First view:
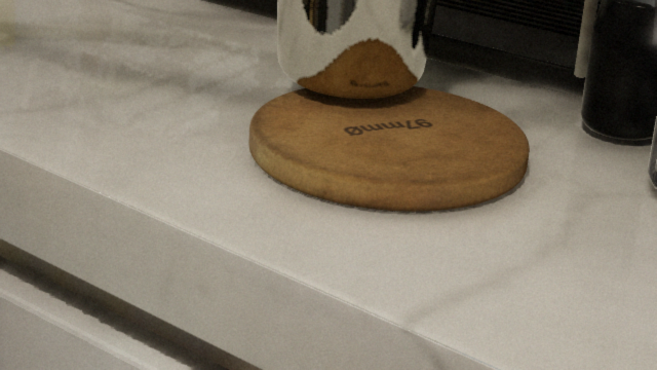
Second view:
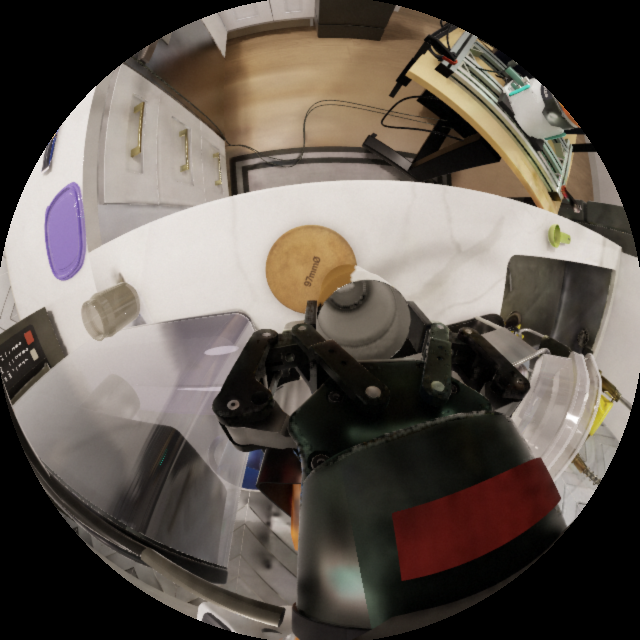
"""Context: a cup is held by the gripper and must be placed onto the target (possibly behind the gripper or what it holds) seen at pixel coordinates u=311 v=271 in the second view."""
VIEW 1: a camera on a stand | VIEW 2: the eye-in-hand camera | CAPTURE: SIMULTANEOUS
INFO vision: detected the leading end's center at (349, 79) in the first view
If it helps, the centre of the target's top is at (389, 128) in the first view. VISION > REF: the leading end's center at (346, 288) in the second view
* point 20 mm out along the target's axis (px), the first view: (394, 75)
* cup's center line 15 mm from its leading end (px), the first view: (352, 42)
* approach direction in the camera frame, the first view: [-0.06, 0.91, 0.40]
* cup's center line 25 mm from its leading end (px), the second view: (349, 295)
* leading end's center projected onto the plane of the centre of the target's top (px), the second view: (346, 287)
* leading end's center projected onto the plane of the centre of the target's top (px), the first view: (348, 88)
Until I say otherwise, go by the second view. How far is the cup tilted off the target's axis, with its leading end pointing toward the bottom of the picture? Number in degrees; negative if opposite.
-0.7
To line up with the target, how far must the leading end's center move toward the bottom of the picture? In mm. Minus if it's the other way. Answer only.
-18.2
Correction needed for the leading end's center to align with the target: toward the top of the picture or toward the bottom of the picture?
up
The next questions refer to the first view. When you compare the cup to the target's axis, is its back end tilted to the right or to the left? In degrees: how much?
1.0 degrees right
